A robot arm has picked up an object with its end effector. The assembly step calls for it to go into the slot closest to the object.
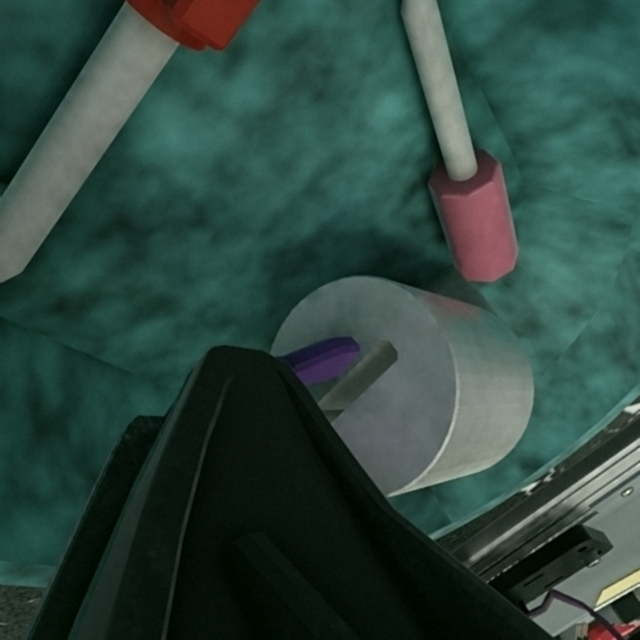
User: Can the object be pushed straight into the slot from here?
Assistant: No. Swing the object's rear end 6° toward the top of the picture, pivoting on its leading end. Turn it 5° clockwise, as seen from its rear end. Shift the object 0.5 mm toward the bottom of the picture and 4.1 mm toward the viewer. Then slide it straight in.
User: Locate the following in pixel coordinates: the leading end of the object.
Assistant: [324, 382]
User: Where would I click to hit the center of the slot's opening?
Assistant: [352, 386]
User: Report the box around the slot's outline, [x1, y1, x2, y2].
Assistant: [306, 336, 401, 433]
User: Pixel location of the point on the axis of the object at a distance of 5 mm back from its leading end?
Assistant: [309, 385]
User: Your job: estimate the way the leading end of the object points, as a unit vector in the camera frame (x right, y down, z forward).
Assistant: [0.55, -0.01, 0.83]
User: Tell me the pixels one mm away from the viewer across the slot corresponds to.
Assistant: 4.5
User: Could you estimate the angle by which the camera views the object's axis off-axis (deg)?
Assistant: 34°
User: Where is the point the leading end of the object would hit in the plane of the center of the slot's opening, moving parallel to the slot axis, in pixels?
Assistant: [333, 383]
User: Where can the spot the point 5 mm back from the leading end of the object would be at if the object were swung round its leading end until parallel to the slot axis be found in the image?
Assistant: [309, 382]
